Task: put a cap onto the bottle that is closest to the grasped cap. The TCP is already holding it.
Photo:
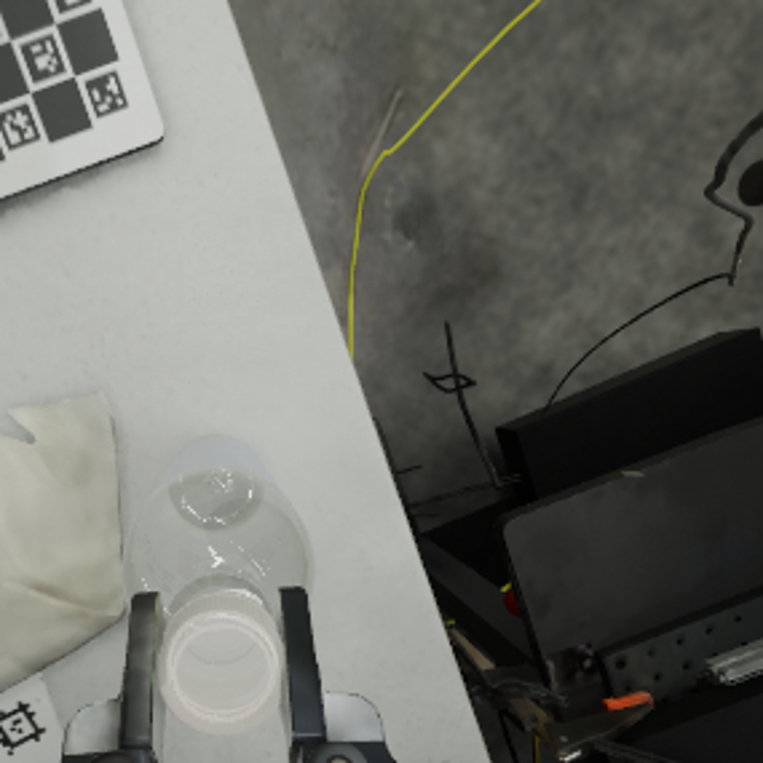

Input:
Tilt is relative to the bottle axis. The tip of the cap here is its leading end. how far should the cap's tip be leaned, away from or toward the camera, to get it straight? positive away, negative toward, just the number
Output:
-8°
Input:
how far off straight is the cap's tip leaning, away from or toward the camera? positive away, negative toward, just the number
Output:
+8°
